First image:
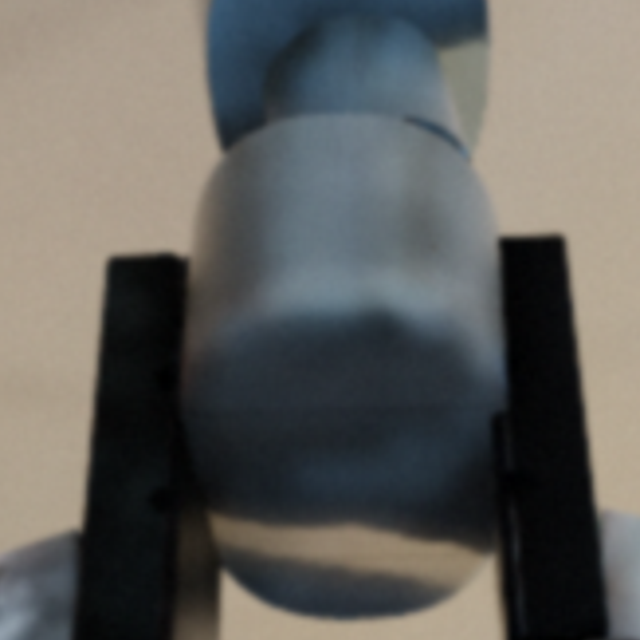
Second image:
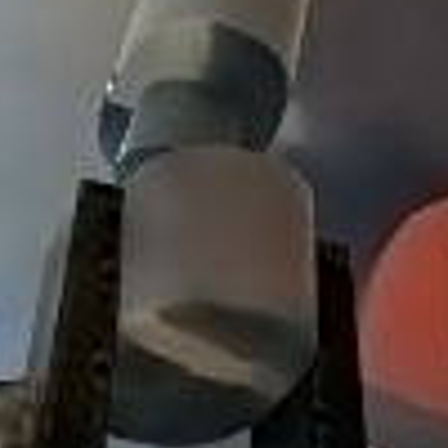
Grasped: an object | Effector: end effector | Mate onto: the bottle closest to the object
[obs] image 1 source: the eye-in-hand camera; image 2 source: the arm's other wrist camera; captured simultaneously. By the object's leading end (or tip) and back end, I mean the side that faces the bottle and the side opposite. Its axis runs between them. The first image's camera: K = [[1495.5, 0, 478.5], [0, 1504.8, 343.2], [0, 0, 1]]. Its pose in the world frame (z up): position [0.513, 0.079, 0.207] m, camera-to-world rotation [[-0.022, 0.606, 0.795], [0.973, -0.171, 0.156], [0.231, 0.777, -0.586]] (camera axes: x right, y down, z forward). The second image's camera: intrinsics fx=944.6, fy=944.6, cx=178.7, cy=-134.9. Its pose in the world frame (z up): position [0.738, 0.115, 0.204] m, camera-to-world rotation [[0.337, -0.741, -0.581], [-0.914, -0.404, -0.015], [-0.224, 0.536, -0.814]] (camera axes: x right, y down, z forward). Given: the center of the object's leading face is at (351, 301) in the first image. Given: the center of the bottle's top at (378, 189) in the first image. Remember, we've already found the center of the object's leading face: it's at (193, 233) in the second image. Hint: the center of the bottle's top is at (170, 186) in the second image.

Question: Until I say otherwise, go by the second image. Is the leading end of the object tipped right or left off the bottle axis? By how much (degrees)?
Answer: left, 10°
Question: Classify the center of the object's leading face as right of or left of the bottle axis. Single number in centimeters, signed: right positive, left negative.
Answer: 0.5
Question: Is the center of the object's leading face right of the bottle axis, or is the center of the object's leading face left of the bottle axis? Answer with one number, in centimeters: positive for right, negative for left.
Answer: 0.5
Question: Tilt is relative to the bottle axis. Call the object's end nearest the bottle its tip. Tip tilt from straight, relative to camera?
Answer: 5° toward the camera.
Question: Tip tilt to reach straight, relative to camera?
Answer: 5° away from the camera.
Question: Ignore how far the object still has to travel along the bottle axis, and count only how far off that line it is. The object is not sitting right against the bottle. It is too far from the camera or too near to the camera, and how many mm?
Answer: Too near to the camera, by 3 mm.
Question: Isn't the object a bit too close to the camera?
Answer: Yes
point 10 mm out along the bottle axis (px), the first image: (400, 269)
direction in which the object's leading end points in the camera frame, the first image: [-0.05, -0.76, 0.64]
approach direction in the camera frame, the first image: [-0.23, -0.78, 0.59]
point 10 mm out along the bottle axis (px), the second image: (154, 242)
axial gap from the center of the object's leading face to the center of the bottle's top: 0.9 cm
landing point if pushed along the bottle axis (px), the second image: (206, 182)
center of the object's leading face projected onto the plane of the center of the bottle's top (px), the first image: (334, 228)
